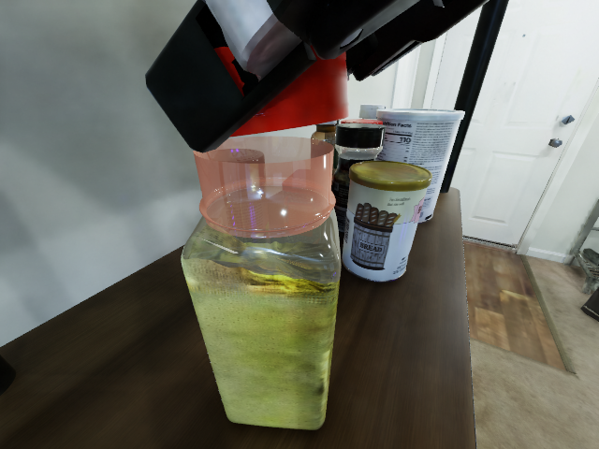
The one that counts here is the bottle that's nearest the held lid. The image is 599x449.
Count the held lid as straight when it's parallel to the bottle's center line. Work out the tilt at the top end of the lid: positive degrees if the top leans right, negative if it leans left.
-6.8°
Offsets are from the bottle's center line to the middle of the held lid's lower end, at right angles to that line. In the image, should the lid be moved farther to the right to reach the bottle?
No
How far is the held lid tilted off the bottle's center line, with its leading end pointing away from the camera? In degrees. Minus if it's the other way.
-4.1
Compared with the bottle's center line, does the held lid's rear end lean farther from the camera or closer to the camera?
farther
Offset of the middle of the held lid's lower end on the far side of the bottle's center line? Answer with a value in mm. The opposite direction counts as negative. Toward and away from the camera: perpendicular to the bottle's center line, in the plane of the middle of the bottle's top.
5
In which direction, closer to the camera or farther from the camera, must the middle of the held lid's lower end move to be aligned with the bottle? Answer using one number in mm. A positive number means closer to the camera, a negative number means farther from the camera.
5
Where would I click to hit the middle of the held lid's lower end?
[271, 127]
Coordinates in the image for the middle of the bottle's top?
[268, 195]
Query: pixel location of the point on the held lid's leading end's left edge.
[194, 138]
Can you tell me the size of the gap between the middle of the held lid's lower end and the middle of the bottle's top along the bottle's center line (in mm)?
24 mm
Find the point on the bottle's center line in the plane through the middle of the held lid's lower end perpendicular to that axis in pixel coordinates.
[264, 128]
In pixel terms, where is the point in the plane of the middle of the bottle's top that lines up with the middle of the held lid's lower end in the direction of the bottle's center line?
[274, 190]
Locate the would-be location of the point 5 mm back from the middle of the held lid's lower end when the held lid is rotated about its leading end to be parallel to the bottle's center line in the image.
[270, 112]
